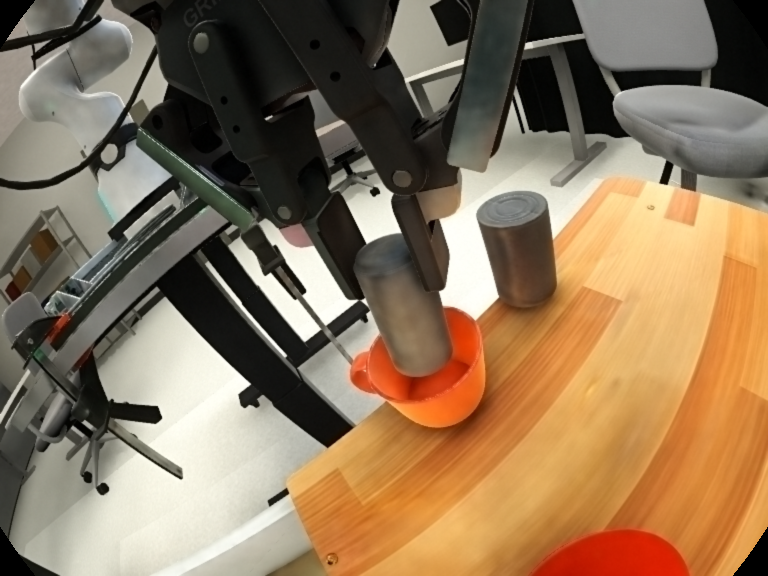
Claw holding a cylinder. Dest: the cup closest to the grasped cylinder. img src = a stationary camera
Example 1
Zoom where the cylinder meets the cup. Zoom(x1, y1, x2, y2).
zoom(250, 200, 540, 490)
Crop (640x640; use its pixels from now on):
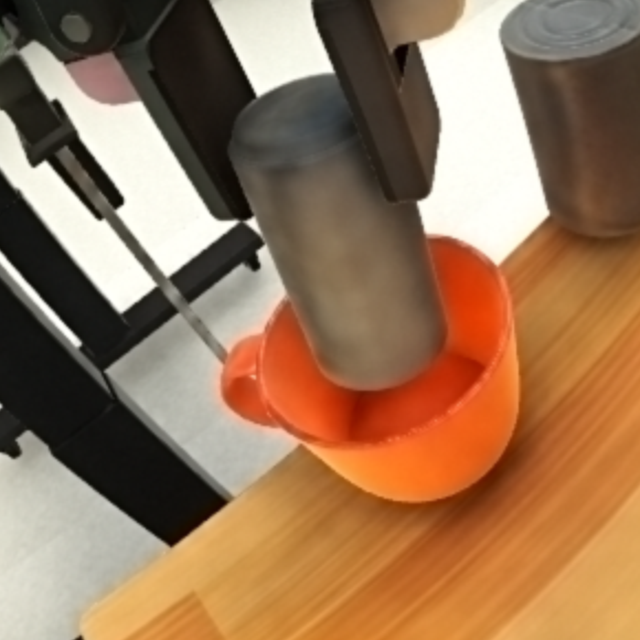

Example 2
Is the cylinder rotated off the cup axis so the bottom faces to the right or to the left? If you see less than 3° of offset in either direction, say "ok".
Left

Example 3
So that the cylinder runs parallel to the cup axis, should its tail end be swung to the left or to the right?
Left

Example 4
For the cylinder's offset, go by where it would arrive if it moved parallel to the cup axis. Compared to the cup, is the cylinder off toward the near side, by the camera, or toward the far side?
Toward the near side, 5 mm.

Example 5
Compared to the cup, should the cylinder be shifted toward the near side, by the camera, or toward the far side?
Toward the far side, 5 mm.

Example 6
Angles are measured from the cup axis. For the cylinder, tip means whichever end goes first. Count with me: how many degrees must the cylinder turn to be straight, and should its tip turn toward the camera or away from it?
3 degrees, away from the camera.

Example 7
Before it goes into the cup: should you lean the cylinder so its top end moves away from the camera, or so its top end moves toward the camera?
toward

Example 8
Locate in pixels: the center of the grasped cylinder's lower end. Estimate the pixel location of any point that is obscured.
(381, 339)

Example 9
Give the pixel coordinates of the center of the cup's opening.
(377, 328)

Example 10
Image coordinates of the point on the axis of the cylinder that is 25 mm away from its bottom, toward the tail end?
(350, 247)

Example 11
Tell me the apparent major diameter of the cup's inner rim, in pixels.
254

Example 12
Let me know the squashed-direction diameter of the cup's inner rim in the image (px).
185

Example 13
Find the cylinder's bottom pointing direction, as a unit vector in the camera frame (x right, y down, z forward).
[0.31, 0.81, 0.50]

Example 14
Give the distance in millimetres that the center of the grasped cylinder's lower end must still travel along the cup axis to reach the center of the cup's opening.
2 mm

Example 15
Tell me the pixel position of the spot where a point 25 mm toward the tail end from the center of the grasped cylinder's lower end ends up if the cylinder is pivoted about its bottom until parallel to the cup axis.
(336, 257)

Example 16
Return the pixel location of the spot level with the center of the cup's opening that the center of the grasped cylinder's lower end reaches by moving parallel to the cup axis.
(384, 345)
